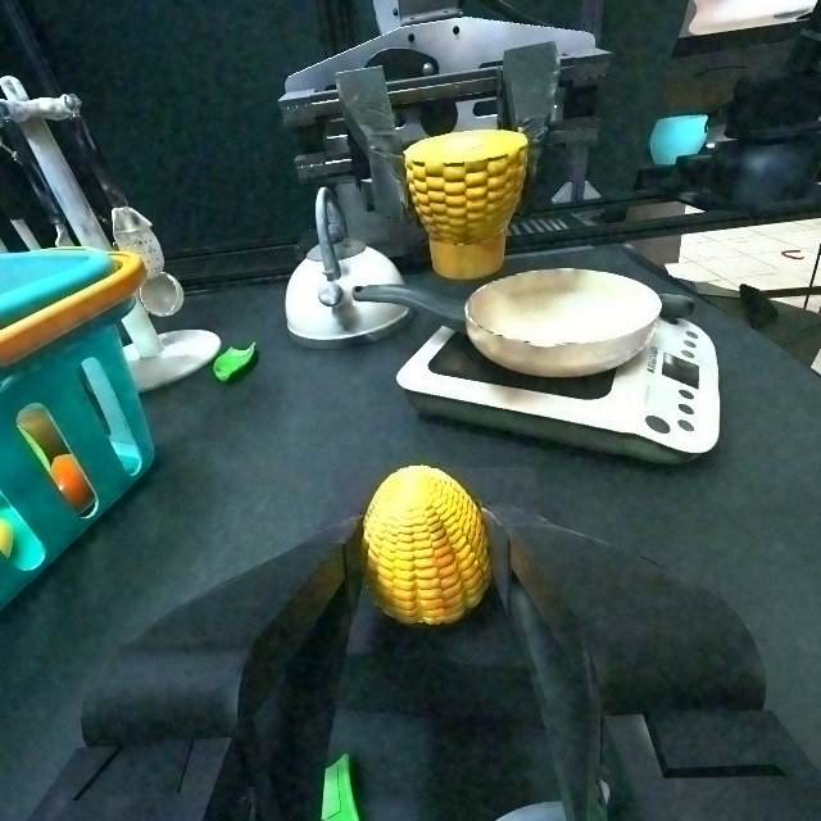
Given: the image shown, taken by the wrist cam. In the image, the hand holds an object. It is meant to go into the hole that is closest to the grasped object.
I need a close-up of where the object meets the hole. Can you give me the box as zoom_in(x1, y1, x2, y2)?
zoom_in(210, 370, 600, 760)
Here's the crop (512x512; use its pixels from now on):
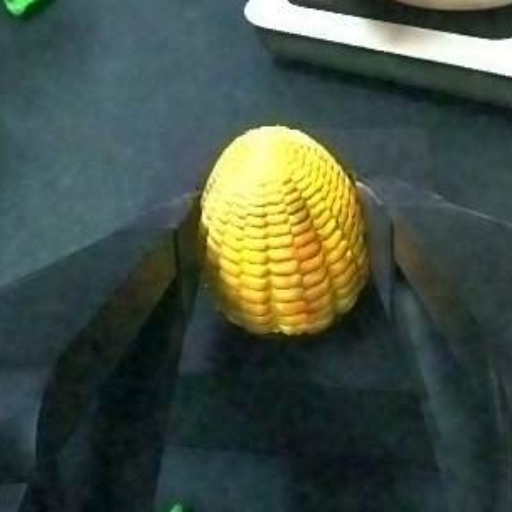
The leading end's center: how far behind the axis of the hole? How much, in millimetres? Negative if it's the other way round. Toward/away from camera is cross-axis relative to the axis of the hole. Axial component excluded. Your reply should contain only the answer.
-8.9
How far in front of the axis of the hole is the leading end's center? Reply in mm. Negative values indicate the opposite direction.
8.9
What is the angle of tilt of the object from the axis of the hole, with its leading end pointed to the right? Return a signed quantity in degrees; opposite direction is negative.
0
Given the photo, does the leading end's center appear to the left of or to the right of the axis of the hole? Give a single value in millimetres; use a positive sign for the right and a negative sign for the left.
0.1
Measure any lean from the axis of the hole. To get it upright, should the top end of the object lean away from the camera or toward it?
away
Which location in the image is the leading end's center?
(285, 254)
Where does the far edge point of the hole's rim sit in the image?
(275, 198)
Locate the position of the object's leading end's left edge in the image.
(202, 268)
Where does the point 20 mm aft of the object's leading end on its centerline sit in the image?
(276, 201)
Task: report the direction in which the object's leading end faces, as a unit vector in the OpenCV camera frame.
[0.12, 0.79, 0.61]
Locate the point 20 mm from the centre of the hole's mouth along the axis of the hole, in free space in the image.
(277, 213)
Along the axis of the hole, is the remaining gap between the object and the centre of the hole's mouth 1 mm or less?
no
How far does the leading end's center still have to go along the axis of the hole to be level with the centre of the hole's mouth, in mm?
15.8 mm
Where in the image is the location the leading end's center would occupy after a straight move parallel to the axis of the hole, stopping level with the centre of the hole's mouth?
(290, 291)
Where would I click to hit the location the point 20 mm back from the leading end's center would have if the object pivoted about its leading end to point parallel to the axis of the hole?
(276, 199)
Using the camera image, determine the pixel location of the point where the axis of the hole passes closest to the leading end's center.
(279, 223)
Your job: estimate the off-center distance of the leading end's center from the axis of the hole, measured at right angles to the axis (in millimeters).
8.9
